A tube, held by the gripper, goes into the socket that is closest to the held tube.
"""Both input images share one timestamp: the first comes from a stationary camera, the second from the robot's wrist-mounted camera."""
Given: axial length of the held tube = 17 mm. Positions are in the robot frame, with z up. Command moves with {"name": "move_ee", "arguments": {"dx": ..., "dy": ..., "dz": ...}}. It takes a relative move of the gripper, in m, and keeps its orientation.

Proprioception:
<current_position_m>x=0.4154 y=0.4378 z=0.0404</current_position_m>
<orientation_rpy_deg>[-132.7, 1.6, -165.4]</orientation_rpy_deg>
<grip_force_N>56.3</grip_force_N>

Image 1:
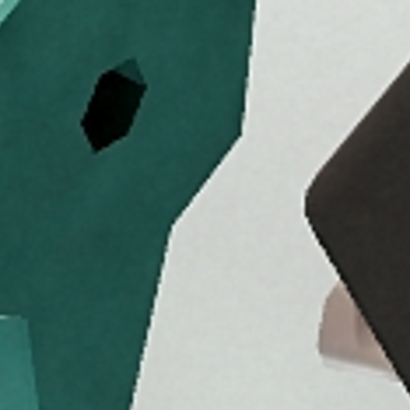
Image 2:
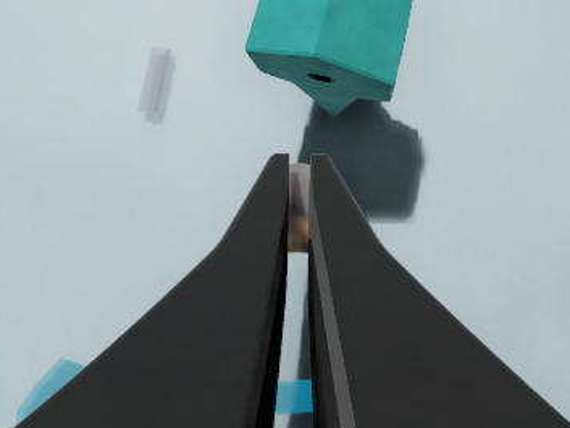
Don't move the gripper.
{"name": "move_ee", "arguments": {"dx": 0.0000, "dy": 0.0000, "dz": 0.0000}}
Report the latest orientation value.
[-132.7, 1.6, -165.4]
